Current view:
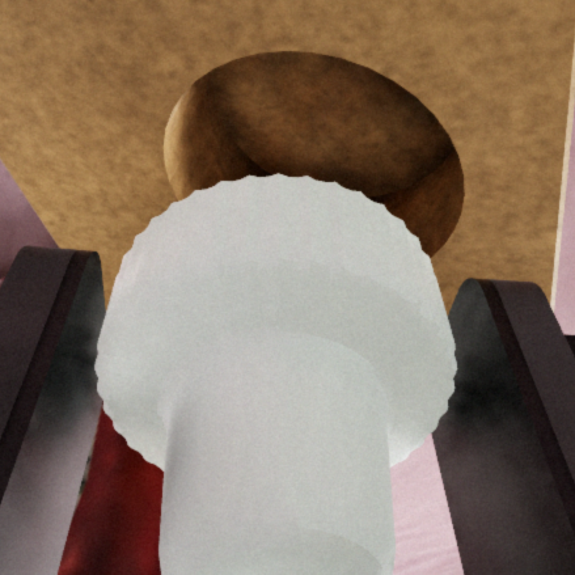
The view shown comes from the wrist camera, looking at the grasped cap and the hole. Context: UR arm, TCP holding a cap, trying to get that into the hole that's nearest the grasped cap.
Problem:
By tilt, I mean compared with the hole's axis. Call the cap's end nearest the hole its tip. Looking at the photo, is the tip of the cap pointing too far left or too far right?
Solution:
It's pointing too far left.

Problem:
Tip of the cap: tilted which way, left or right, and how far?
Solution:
11° to the left

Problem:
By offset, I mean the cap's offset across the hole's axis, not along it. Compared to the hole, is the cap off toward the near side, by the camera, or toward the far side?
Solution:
Toward the far side, 5.4 mm.

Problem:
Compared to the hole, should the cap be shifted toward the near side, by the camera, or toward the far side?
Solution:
Toward the near side, 5.4 mm.

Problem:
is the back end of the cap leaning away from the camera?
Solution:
no

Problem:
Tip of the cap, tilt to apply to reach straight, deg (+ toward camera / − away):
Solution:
15°

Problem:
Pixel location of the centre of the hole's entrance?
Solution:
(308, 188)

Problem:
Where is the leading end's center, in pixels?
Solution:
(277, 310)

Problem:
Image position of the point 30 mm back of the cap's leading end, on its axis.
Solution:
(277, 540)

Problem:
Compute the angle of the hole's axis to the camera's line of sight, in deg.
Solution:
43°

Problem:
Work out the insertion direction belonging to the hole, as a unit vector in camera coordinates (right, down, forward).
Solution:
[0.22, -0.71, 0.67]

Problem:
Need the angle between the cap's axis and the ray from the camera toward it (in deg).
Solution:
41°

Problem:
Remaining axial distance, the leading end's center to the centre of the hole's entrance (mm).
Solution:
17.1 mm

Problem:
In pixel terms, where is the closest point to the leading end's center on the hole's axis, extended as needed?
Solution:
(278, 283)

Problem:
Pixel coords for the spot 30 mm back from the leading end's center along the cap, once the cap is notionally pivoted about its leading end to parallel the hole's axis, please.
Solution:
(200, 563)

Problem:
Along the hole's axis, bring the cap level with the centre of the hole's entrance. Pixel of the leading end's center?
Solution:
(305, 216)
